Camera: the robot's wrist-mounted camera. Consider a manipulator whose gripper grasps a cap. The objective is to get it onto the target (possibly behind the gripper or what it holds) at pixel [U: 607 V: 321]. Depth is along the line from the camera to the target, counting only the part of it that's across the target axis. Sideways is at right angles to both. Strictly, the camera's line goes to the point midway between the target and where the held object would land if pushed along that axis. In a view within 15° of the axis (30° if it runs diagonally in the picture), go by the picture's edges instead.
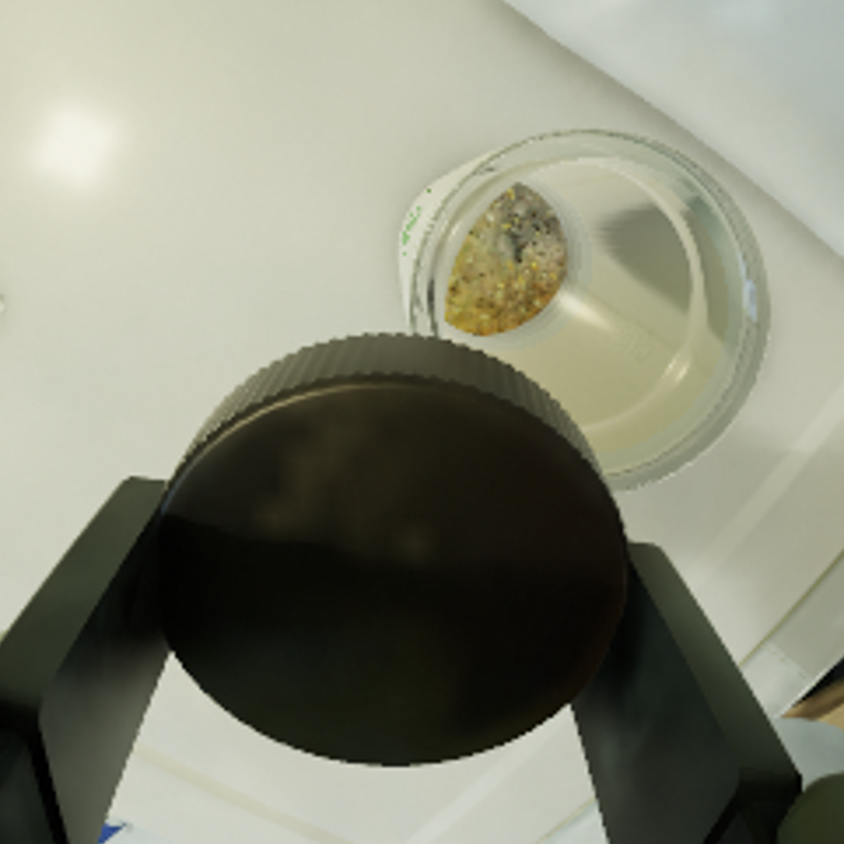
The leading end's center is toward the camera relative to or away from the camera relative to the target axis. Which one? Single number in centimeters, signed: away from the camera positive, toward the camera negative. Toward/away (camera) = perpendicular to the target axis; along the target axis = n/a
+1.13
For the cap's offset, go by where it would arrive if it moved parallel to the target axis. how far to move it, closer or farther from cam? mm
closer, 11.3 mm
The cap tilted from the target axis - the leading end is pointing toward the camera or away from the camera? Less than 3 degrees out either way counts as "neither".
Toward
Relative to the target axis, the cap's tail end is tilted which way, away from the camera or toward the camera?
Away
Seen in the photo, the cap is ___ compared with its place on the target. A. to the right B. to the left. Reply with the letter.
B
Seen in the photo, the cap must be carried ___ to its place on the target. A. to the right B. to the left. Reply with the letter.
A
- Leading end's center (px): (390, 545)
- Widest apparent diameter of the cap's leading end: 431 px
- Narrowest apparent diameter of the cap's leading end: 366 px
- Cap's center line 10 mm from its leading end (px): (387, 597)
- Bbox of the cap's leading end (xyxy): [176, 331, 607, 698]
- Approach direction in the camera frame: [0.02, -0.44, 0.90]
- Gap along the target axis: 0.68 cm
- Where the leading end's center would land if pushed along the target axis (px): (390, 519)
